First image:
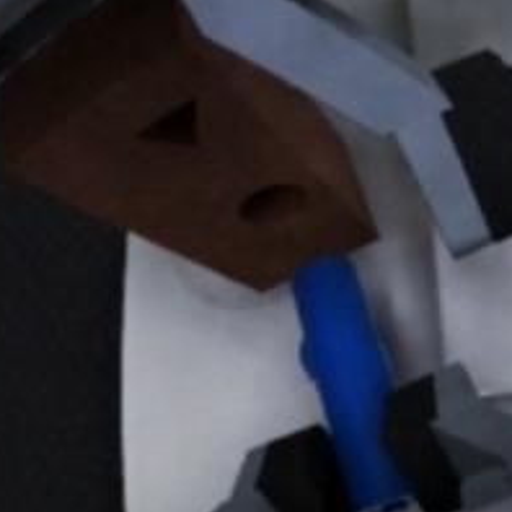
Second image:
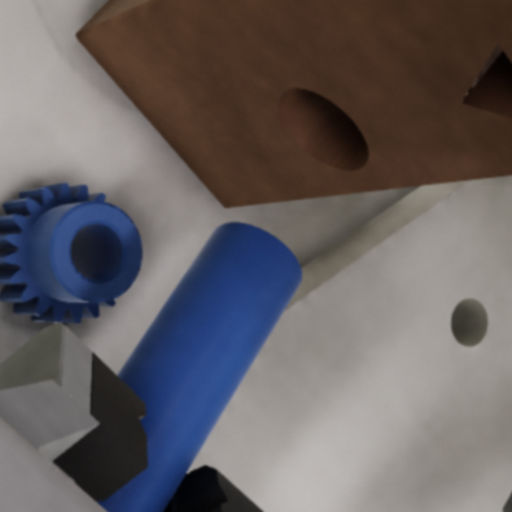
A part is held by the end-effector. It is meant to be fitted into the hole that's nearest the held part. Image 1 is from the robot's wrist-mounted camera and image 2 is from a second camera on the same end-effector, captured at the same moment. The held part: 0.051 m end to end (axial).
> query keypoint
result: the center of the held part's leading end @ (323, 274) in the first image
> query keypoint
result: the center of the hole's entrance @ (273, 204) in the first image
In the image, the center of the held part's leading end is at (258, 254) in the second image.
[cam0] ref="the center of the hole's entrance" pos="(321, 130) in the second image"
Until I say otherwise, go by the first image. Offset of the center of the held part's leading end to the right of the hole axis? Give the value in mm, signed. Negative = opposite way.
5.7
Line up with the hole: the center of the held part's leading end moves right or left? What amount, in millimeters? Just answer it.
5.7 mm left
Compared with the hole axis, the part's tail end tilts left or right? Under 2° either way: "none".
none
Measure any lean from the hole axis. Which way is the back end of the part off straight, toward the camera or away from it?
Toward the camera, by 11°.
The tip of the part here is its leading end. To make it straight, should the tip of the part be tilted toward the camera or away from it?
The tip should be tilted 11° toward the camera.
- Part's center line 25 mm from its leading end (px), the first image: (355, 381)
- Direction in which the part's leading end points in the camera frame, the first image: [-0.29, -0.84, 0.46]
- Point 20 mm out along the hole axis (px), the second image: (239, 227)
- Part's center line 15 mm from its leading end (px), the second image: (208, 334)
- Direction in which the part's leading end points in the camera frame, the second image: [0.47, -0.74, 0.48]
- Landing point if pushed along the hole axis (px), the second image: (337, 159)
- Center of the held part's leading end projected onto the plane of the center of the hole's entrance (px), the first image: (298, 196)
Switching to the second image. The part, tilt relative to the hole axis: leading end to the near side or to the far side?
Far side
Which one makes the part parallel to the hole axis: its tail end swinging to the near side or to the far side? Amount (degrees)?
9° to the far side
